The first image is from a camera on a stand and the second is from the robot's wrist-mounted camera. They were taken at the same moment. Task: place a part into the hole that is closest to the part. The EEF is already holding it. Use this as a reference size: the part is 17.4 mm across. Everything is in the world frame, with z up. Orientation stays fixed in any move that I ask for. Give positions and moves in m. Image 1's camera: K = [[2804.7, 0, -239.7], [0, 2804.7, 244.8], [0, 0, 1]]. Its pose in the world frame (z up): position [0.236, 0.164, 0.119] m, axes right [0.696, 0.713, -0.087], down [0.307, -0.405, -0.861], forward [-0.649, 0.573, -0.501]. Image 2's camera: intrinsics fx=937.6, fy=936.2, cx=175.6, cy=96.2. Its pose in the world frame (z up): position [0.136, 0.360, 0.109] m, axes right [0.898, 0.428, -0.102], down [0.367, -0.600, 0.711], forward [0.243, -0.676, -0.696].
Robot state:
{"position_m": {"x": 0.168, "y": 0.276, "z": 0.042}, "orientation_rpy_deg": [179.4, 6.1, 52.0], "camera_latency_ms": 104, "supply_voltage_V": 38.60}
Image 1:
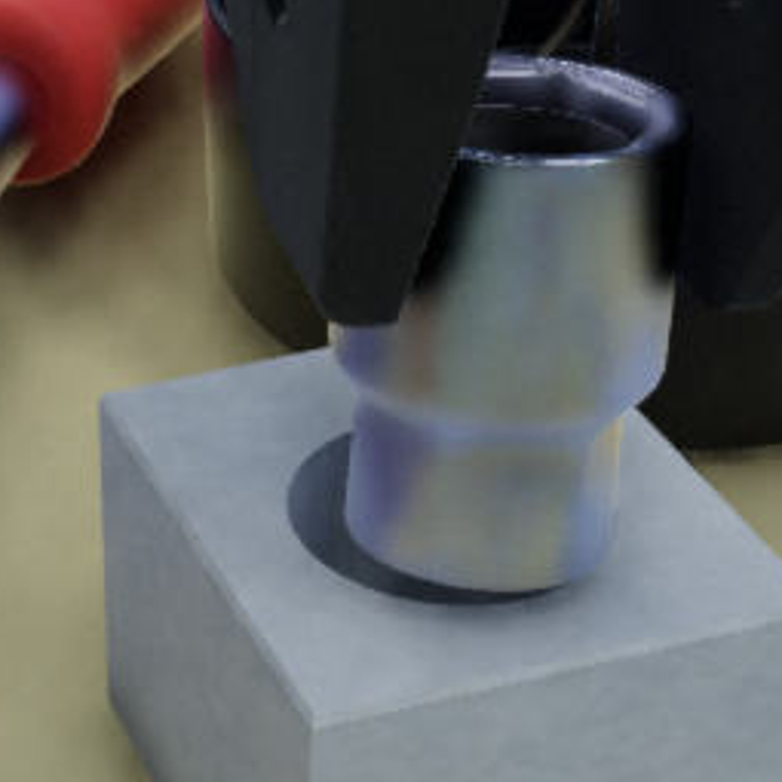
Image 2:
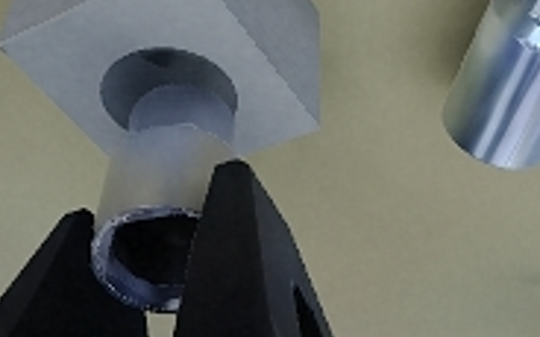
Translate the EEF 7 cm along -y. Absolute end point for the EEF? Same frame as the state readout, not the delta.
{"x": 0.168, "y": 0.206, "z": 0.042}
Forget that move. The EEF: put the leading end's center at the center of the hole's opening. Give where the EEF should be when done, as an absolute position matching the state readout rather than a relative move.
{"x": 0.165, "y": 0.279, "z": 0.041}
